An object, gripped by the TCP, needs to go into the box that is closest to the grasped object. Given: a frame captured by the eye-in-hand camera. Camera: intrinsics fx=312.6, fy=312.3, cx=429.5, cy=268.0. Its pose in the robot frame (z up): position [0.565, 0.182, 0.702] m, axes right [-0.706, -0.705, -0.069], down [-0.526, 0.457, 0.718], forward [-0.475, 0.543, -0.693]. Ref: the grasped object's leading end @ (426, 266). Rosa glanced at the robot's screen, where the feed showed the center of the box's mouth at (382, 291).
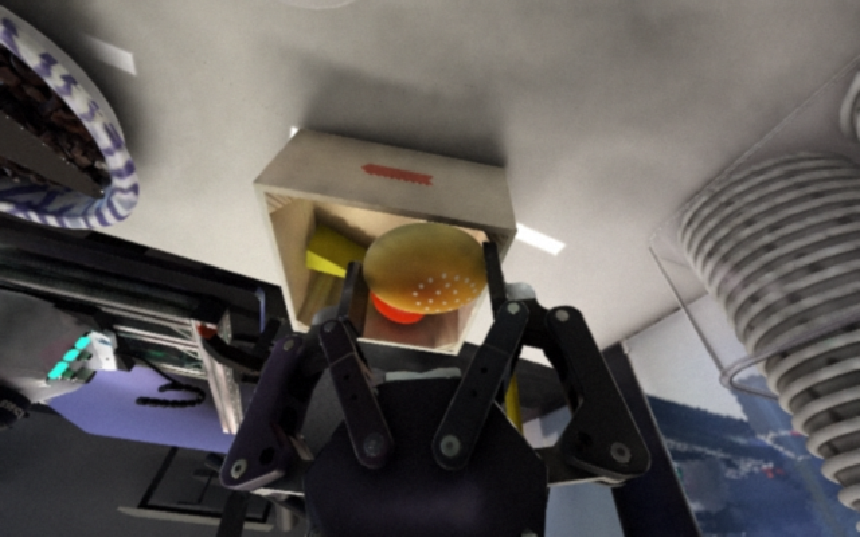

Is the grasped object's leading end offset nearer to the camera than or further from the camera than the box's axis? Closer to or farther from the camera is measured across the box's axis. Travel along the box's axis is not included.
nearer

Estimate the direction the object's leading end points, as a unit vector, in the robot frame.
[0.09, 0.01, -1.00]

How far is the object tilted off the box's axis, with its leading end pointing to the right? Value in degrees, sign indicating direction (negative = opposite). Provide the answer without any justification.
-5

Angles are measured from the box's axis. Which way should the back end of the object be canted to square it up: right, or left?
It should be canted left.

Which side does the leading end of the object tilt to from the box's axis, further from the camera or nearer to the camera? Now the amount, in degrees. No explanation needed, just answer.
nearer, 2°

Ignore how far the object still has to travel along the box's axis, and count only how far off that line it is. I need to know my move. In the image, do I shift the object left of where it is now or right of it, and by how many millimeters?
Left of it, 23.6 mm
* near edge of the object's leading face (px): (438, 220)
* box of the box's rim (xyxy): [263, 190, 508, 352]
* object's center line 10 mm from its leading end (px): (426, 280)
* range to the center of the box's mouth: 20.4 cm
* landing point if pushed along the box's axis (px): (426, 262)
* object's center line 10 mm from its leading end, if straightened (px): (425, 279)
